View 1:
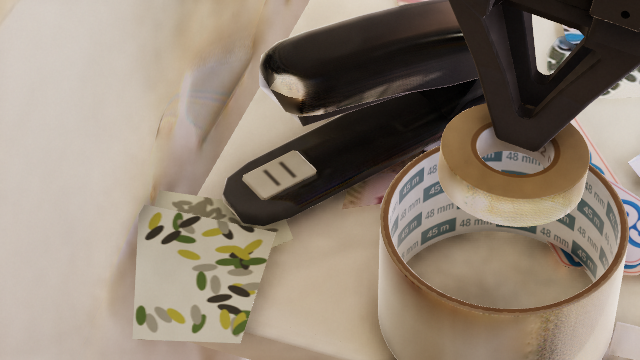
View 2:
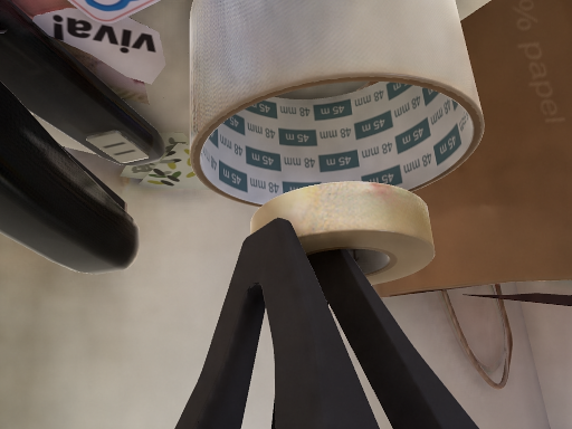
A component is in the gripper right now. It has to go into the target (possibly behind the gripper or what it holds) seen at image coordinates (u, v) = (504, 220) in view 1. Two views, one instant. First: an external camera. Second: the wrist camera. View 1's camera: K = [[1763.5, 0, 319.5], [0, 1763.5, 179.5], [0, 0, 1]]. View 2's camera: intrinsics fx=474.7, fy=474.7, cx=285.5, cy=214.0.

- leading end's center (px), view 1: (510, 177)
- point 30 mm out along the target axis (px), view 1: (510, 154)
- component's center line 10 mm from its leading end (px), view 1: (514, 153)
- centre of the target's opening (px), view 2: (334, 161)
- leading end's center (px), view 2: (337, 221)
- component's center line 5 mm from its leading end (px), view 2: (339, 238)
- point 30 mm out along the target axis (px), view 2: (346, 263)
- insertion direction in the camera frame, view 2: [-0.07, -0.94, 0.34]
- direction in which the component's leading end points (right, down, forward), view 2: [-0.03, -0.91, 0.41]
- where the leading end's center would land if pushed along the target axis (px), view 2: (330, 159)
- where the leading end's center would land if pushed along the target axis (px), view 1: (506, 216)
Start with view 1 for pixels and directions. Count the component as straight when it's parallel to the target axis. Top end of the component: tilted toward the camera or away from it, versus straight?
Away
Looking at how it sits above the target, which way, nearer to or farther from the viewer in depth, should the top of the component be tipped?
Toward the viewer
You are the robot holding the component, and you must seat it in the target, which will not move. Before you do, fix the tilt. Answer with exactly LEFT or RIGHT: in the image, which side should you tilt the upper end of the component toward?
LEFT
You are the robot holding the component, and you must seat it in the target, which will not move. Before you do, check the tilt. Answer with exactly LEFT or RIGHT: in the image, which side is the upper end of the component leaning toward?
RIGHT
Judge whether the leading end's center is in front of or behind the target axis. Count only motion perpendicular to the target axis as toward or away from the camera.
behind
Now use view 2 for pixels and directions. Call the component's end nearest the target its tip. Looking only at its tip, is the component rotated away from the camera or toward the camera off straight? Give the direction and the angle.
Away from the camera, 4°
